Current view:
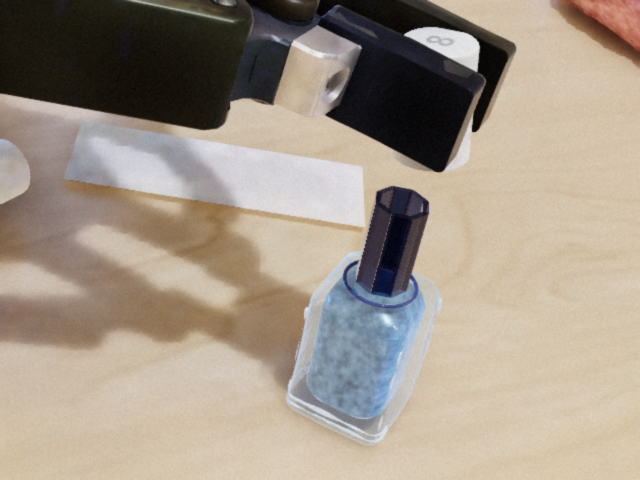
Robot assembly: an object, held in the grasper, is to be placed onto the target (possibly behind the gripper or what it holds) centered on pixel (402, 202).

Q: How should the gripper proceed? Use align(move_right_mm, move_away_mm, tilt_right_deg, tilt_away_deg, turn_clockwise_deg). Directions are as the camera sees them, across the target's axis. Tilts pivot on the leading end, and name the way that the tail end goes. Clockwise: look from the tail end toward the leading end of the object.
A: align(-3.1, 1.2, 9, -3, 0)

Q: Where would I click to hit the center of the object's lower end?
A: x=429, y=153

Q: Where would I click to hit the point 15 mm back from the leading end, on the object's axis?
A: x=435, y=93

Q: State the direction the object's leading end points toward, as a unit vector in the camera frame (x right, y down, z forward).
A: [-0.04, 0.85, 0.52]

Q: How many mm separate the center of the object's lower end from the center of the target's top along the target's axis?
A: 15 mm

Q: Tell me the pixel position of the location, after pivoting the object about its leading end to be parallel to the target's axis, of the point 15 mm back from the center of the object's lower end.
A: x=445, y=97

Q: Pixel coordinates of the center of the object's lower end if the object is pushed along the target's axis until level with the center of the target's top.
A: x=414, y=208
